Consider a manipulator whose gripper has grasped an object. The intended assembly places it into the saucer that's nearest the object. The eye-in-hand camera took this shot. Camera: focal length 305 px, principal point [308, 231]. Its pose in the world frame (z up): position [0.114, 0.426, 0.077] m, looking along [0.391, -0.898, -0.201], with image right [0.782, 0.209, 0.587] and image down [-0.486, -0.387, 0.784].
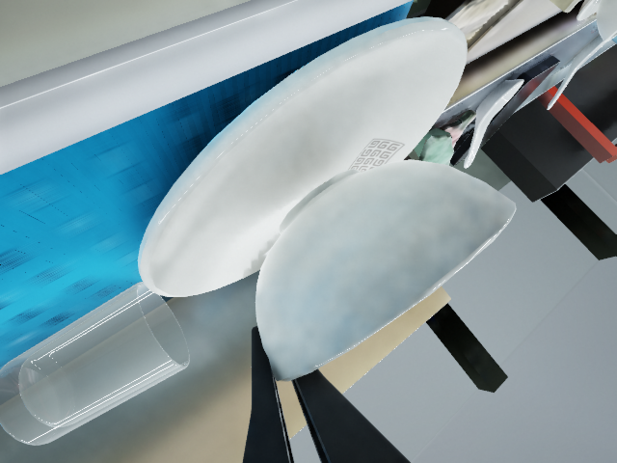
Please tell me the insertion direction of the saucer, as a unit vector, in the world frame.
[0.00, 0.00, -1.00]
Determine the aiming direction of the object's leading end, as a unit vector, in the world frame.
[0.00, 0.01, -1.00]
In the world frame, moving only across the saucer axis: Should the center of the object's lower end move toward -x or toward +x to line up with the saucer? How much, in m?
0.0014 m +x
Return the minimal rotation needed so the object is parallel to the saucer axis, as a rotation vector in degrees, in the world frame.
[-1, 0, 0]
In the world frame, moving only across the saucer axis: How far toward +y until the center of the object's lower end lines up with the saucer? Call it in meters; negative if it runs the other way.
-0.0008
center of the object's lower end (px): [318, 202]
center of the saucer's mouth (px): [316, 197]
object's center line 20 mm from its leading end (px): [345, 237]
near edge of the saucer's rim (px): [261, 124]
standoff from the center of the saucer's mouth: 0.0030 m
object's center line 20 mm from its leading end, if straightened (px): [345, 236]
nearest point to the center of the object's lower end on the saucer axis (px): [320, 202]
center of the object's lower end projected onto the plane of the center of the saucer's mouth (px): [314, 197]
